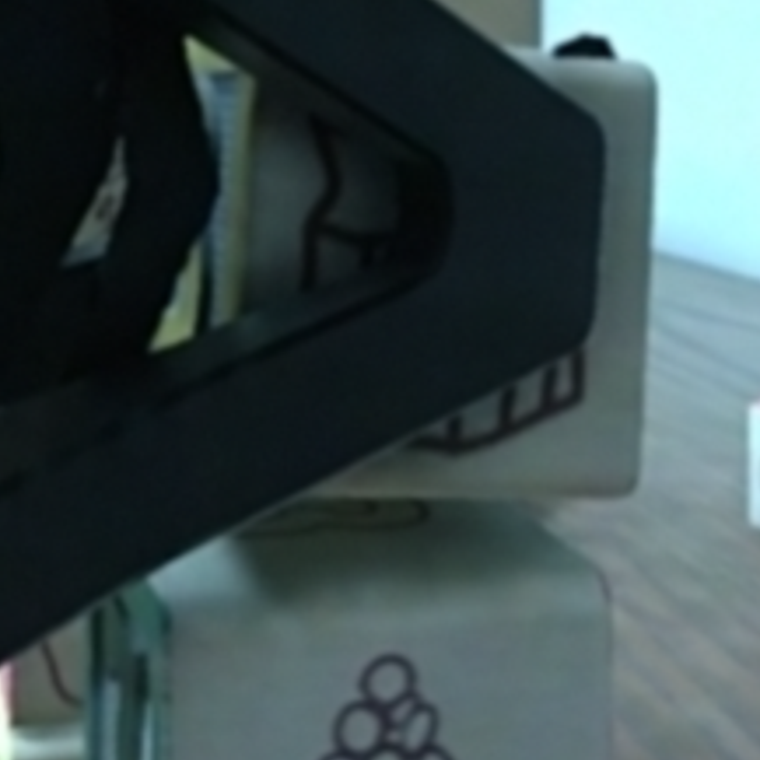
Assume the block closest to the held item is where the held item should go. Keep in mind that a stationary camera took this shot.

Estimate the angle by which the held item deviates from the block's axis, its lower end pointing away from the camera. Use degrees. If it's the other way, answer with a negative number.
-3

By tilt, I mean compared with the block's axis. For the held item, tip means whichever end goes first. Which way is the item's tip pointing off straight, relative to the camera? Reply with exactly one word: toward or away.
toward

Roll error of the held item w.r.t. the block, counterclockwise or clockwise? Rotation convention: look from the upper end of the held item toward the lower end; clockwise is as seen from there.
counterclockwise

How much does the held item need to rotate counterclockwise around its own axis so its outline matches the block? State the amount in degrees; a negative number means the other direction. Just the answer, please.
-3

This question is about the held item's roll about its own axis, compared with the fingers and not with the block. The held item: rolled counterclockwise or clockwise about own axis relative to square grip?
clockwise

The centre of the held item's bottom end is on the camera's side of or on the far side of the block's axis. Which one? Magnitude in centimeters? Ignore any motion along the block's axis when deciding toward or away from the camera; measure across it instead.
far side, 0.1 cm

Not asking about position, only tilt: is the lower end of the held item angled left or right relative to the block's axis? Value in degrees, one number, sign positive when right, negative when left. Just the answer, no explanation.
-4

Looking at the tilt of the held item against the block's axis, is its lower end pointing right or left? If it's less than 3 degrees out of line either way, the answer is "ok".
left

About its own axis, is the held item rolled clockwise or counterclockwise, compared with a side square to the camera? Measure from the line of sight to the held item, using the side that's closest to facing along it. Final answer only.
counterclockwise

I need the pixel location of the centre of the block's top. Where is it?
(322, 512)

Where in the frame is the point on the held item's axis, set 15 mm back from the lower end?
(364, 244)

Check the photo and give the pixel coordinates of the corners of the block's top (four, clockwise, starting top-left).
(85, 465), (440, 446), (613, 570), (159, 603)

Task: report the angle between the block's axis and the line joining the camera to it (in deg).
72 degrees

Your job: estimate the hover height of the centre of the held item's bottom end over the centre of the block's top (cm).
0.4 cm

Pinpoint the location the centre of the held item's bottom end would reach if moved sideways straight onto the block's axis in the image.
(322, 453)

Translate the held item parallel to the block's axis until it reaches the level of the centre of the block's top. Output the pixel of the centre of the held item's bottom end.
(350, 507)
